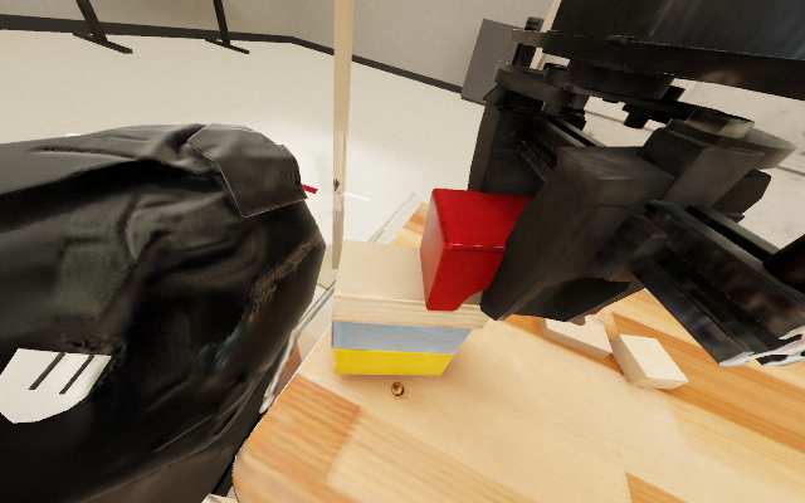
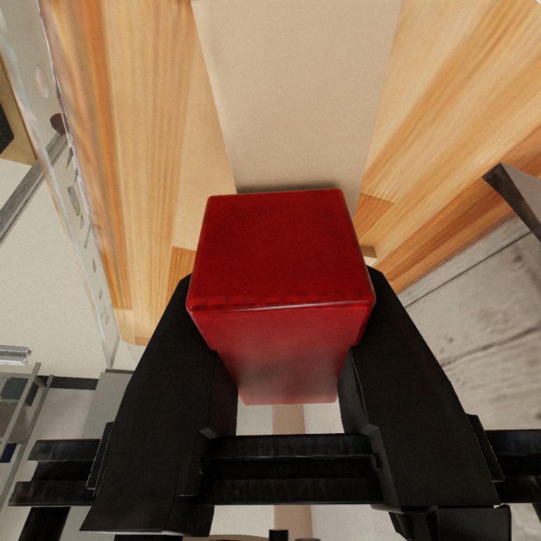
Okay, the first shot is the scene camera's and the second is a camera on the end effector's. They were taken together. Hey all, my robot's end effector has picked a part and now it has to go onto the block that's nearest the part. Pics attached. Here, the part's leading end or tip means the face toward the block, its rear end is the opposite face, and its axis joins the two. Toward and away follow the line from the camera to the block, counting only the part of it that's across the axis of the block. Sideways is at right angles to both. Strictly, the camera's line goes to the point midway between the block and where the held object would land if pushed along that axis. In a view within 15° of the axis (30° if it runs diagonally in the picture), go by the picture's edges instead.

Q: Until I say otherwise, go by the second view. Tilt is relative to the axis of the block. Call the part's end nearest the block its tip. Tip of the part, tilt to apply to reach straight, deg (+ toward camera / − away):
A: 5°

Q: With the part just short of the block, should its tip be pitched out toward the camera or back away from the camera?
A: Out toward the camera

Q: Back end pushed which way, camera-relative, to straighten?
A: Away from the camera.

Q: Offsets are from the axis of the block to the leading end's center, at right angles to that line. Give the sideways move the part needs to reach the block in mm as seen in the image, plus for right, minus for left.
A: +6.1 mm

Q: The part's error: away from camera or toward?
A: Away from the camera.

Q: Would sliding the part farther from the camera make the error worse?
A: Yes

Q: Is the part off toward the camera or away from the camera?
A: away from the camera
